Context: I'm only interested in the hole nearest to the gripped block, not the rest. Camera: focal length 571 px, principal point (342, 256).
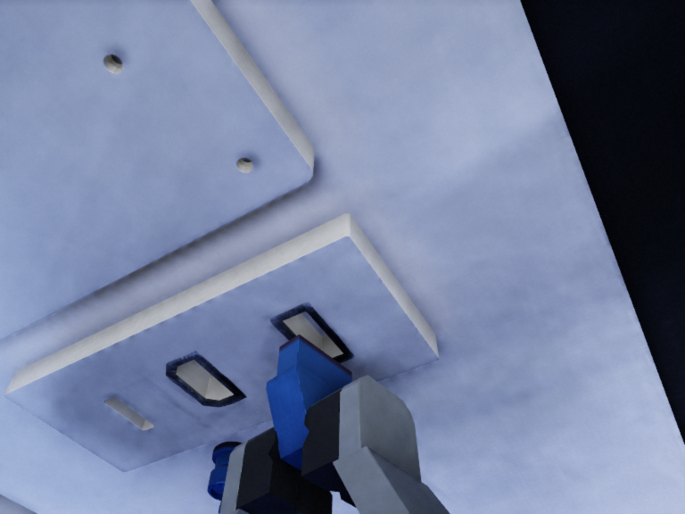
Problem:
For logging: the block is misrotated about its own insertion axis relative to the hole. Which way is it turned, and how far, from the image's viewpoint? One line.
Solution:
counterclockwise 11 degrees

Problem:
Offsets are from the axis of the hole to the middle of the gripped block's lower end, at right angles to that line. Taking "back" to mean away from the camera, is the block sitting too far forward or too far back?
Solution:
too far forward

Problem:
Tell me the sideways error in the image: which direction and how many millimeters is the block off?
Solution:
Right, 1 mm

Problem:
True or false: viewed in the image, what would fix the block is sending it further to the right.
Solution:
False
